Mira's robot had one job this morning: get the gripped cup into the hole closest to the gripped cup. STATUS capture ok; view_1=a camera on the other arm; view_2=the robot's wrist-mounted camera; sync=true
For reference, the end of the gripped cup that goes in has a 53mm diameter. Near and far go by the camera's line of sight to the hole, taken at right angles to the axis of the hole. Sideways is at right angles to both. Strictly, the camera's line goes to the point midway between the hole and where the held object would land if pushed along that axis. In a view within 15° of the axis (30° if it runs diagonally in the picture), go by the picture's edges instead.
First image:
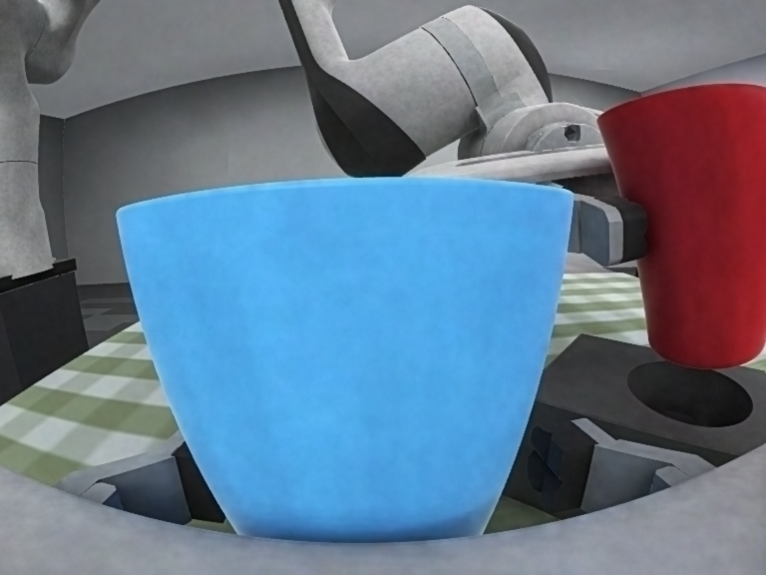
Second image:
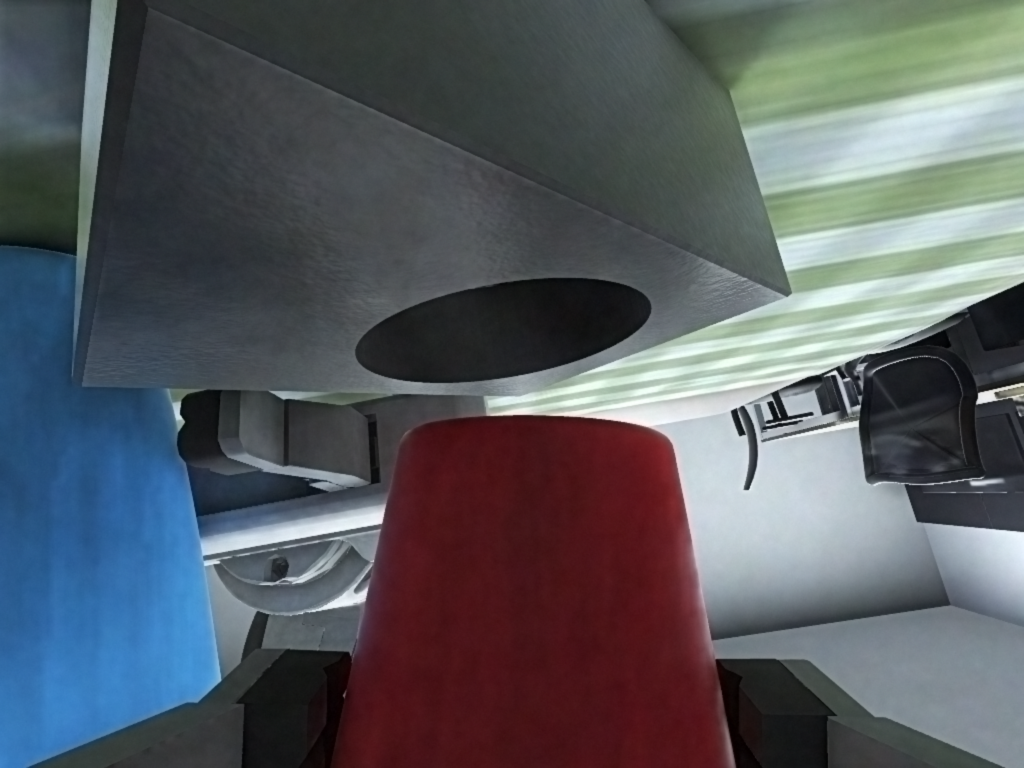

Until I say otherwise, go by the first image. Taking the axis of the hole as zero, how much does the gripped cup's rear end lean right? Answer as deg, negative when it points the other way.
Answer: -9

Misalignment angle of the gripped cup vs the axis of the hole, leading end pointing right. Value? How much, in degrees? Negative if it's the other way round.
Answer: +9
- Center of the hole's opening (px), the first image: (691, 389)
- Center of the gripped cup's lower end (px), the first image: (706, 342)
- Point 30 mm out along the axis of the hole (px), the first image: (708, 311)
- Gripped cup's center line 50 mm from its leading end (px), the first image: (703, 200)
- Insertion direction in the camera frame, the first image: [0.03, 0.98, 0.22]
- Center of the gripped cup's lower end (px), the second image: (534, 438)
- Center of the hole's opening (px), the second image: (505, 343)
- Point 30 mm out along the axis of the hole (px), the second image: (532, 505)
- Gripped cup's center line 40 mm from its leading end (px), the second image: (532, 687)
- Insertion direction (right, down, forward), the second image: [-0.16, -0.96, 0.22]
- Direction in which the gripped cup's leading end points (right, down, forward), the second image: [0.02, -0.97, 0.26]
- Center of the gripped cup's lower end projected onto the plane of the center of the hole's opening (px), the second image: (518, 341)
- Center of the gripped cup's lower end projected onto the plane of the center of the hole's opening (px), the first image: (695, 388)
